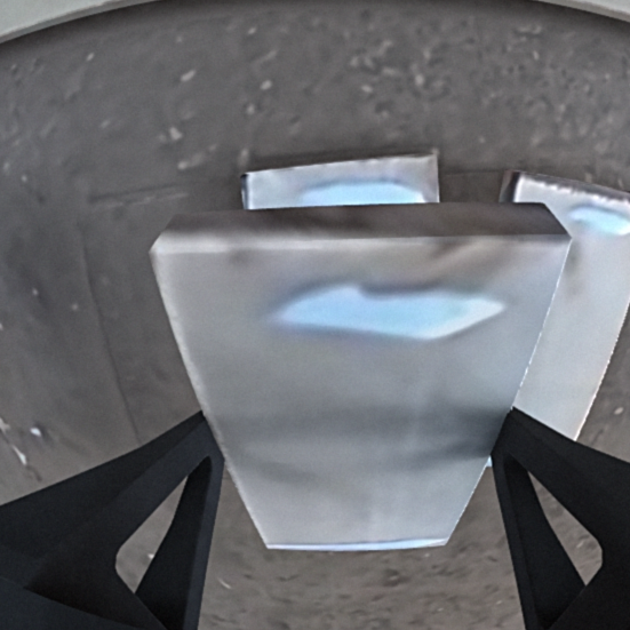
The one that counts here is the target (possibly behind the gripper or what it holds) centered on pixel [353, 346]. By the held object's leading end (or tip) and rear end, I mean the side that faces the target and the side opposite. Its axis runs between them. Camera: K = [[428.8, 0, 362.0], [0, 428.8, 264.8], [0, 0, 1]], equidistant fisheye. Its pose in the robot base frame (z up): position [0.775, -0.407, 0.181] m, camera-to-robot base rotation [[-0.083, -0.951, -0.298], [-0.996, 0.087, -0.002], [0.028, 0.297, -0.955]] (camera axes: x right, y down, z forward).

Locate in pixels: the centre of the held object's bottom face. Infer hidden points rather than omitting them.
(355, 431)
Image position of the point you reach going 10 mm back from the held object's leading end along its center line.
(355, 458)
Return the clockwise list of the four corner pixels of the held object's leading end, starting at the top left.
(165, 203), (544, 203), (441, 518), (269, 519)
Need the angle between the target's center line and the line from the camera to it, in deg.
28
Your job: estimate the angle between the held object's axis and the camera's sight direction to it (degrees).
56
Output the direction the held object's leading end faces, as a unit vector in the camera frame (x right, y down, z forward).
[-0.02, -0.56, 0.83]
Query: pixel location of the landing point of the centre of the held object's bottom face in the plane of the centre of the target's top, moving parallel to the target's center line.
(353, 341)
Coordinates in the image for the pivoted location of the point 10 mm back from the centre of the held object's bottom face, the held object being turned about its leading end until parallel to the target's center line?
(355, 452)
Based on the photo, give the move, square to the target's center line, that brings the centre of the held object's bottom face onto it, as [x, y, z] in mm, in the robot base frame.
[-2.4, 0.3, 0.0]
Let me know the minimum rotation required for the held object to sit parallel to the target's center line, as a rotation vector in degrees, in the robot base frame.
[2, 17, 0]
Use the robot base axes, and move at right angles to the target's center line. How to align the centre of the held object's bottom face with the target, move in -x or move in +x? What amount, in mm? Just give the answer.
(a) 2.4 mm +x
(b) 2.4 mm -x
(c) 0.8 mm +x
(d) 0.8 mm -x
b
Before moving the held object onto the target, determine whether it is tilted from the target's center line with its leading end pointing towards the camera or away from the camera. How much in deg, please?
17° towards
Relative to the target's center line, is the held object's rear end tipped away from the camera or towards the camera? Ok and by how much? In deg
17° away
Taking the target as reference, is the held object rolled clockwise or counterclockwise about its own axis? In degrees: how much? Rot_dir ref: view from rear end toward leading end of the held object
5° clockwise
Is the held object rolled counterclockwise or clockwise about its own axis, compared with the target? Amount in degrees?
5° clockwise
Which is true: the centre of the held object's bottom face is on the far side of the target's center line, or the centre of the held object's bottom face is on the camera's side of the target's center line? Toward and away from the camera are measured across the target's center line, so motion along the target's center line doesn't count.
Camera's side
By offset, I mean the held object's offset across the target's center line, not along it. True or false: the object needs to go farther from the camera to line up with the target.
True
